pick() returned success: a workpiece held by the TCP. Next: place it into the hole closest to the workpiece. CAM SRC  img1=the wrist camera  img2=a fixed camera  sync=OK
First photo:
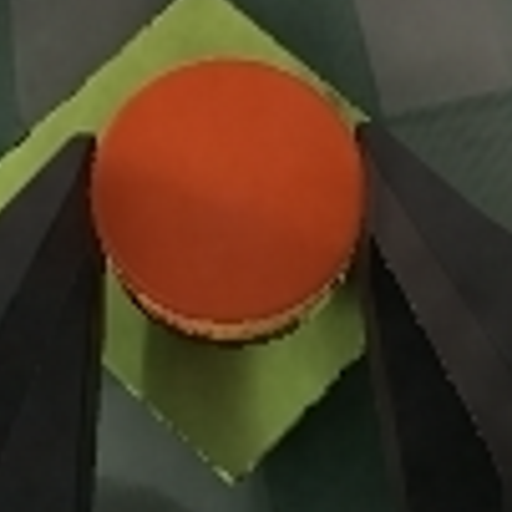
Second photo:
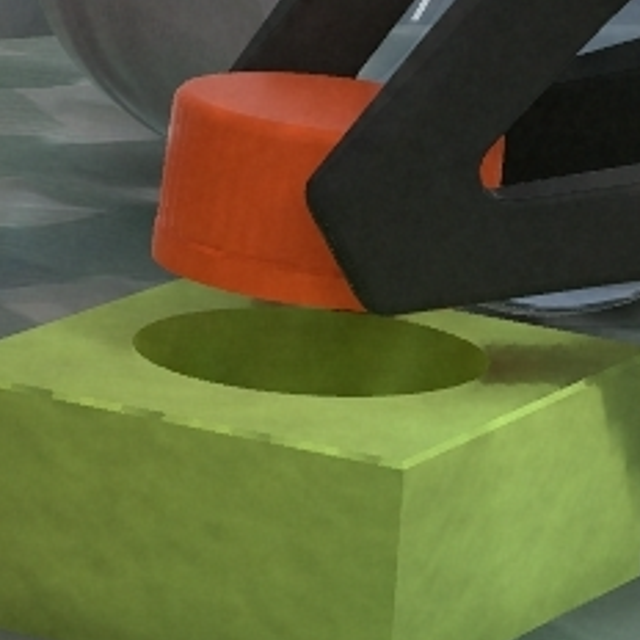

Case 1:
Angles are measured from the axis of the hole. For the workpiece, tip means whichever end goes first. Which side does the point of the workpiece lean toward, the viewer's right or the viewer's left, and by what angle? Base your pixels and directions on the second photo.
The viewer's left, 3°
